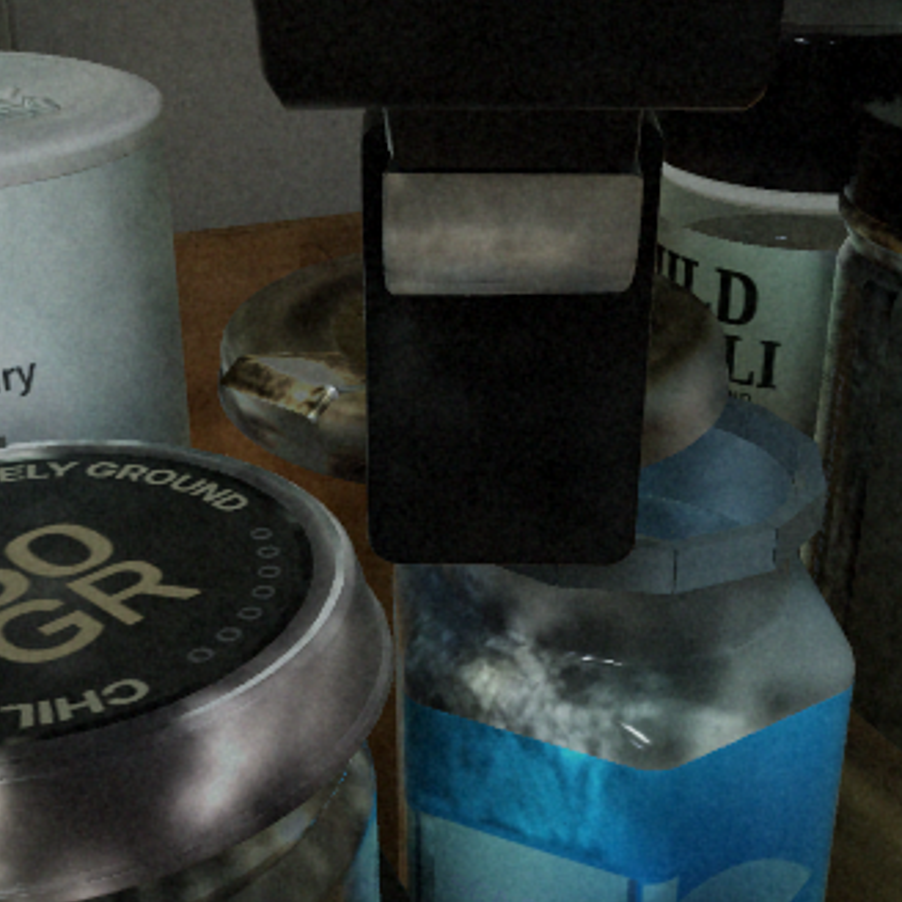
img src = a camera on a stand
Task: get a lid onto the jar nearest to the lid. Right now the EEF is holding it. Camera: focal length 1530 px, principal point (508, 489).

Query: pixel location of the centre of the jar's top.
(622, 452)

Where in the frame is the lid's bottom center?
(474, 379)

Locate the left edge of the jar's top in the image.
(420, 446)

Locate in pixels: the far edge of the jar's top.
(617, 374)

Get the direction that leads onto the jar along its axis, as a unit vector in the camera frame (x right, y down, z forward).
[-0.01, 0.89, 0.45]

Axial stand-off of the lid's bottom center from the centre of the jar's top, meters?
0.0116 m

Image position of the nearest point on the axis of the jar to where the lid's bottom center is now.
(627, 350)

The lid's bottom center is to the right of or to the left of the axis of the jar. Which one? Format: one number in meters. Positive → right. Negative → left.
-0.0152

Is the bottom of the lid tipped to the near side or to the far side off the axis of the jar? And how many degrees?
1 degree to the far side

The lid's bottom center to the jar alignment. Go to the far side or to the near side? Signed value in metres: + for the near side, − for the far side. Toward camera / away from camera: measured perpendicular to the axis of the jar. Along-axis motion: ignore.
-0.0088

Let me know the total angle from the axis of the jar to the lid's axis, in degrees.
1
